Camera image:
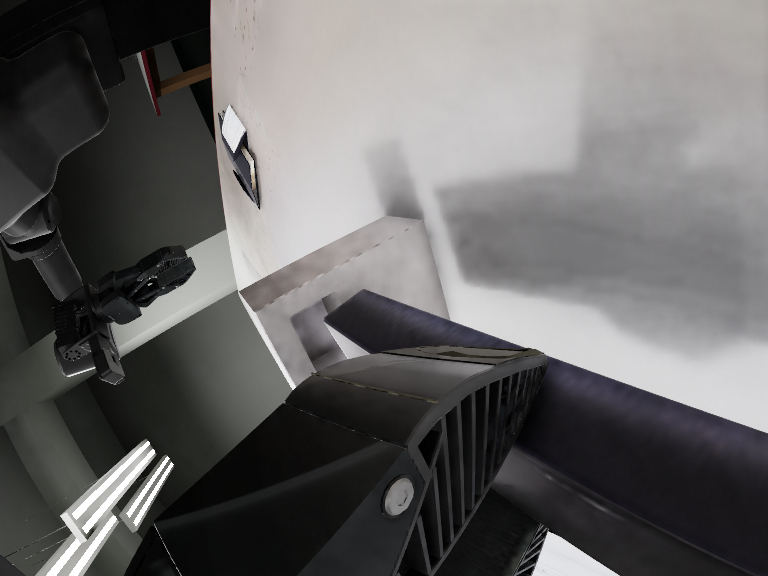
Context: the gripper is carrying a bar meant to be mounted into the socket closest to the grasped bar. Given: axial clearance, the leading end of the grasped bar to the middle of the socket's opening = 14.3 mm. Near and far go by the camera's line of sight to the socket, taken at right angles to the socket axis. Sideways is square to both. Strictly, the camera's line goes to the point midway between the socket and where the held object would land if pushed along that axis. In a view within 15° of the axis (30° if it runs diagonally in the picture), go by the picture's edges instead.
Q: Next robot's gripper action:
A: Tilt the bar's rear end 6° to the far side, pivoting on its leading end. Turn it 7° clockwise, as seen from its rear end. Shift the bar 10 mm toward the bottom of the picture and 4 mm to the near side. Then slide it straight in.
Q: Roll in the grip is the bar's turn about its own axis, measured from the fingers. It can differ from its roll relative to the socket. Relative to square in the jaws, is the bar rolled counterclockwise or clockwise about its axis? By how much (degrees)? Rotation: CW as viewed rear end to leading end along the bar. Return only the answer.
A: 5° counterclockwise
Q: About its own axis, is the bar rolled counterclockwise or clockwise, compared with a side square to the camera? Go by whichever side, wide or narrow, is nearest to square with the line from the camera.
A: clockwise
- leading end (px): (365, 340)
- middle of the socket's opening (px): (330, 343)
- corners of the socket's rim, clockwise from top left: (288, 317), (336, 290), (367, 364), (326, 390)
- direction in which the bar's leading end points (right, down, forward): [-0.48, -0.16, 0.86]
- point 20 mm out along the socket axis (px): (350, 359)
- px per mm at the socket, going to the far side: 1.8
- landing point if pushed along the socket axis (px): (350, 329)
